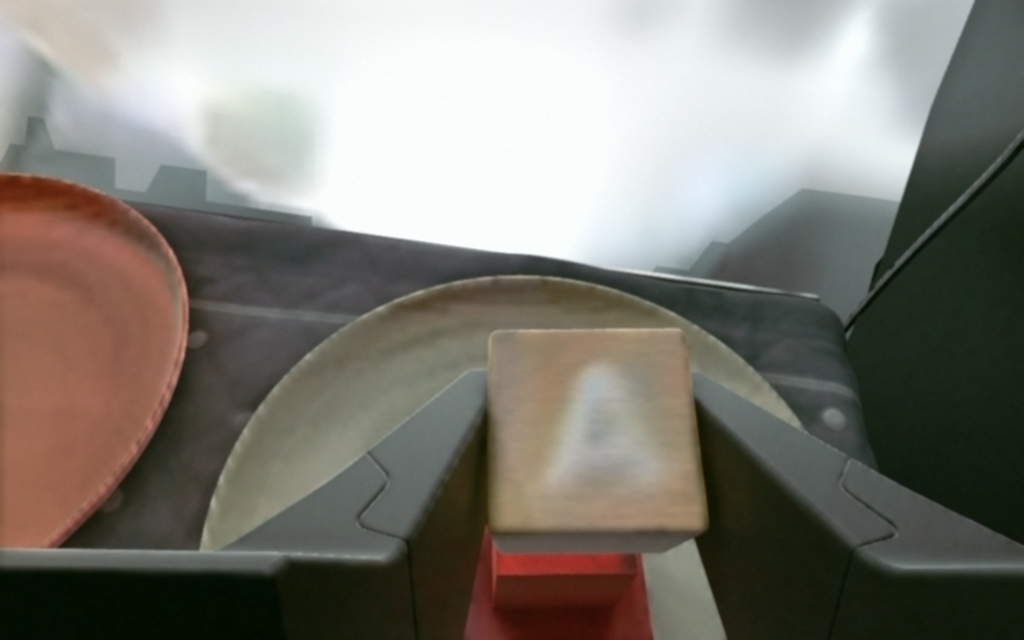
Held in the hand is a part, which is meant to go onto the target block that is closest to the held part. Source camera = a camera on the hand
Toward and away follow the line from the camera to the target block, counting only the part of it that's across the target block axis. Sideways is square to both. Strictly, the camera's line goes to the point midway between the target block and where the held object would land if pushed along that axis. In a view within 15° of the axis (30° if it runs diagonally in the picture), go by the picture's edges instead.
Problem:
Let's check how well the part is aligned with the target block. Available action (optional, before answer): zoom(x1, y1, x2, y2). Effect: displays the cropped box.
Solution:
zoom(330, 180, 790, 640)
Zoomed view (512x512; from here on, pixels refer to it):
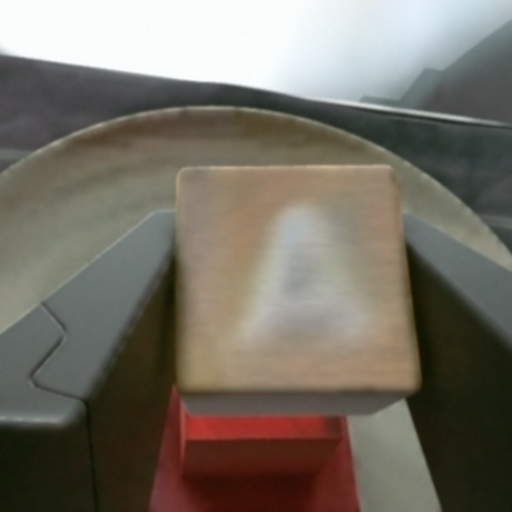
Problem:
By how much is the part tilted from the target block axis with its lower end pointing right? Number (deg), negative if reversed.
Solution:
0
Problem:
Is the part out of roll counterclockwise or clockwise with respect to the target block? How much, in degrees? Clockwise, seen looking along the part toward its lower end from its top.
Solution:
clockwise, 1°
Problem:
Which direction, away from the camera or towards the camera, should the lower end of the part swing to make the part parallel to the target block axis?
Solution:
towards
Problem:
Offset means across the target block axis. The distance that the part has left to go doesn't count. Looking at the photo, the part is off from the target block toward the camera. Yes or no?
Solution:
Yes
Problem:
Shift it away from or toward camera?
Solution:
Away
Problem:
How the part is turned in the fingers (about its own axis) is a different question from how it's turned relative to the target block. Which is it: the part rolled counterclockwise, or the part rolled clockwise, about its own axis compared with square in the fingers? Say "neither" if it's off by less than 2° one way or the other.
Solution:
neither
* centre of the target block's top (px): x=259, y=361
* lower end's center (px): x=276, y=320
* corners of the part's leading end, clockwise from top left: x=186, y=235, x=359, y=233, x=376, y=416, x=184, y=417
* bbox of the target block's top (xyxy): [182, 292, 344, 440]
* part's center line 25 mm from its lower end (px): x=289, y=279
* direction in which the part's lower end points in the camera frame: [0.02, 0.42, 0.91]
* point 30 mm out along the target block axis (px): x=281, y=293
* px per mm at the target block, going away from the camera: 4.8
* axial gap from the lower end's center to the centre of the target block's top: 31 mm
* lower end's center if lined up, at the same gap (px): x=281, y=291
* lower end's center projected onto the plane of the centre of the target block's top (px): x=253, y=387
